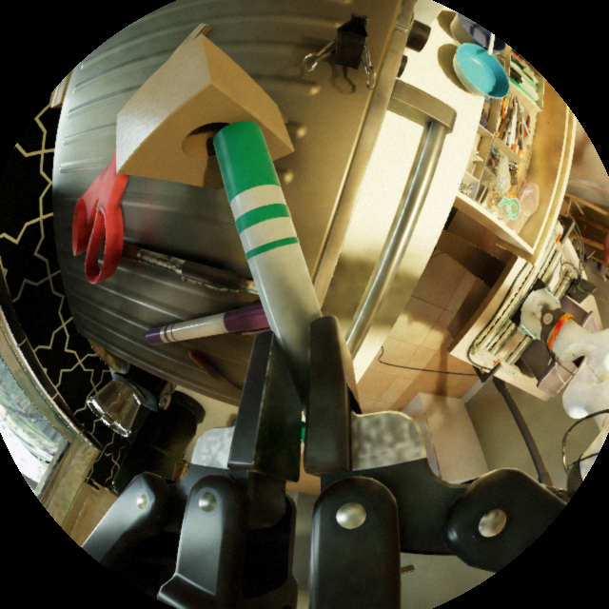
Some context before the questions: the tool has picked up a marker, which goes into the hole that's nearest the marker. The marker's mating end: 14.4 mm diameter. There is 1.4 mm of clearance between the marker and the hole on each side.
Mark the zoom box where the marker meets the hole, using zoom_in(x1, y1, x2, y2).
zoom_in(120, 50, 370, 300)
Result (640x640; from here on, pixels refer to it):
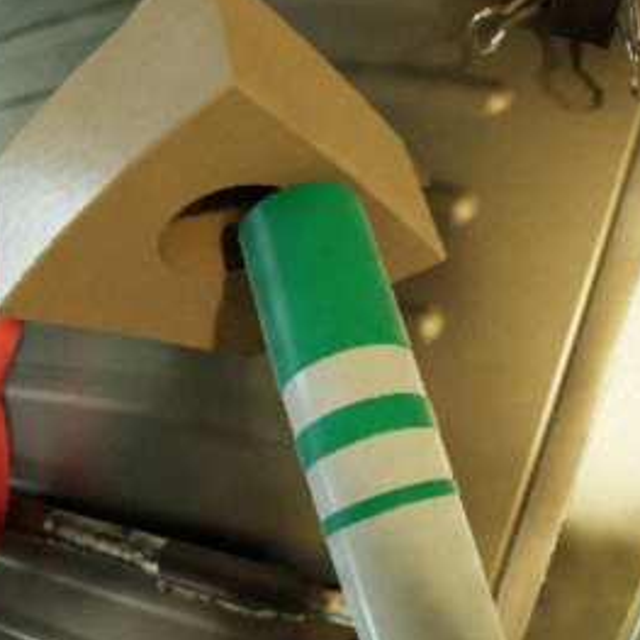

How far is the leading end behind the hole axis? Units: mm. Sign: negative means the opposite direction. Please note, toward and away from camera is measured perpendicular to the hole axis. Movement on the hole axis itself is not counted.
0.9

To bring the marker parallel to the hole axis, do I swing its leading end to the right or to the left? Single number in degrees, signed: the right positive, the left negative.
1

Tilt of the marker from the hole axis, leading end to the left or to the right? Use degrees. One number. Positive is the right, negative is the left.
-1
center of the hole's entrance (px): (232, 233)
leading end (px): (299, 219)
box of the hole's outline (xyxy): [158, 184, 305, 275]
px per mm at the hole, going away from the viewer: 4.7
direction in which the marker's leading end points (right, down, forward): [-0.31, -0.94, -0.16]
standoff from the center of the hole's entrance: 0.3 mm
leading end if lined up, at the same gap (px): (232, 234)
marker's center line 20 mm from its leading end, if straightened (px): (340, 363)
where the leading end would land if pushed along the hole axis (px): (299, 217)
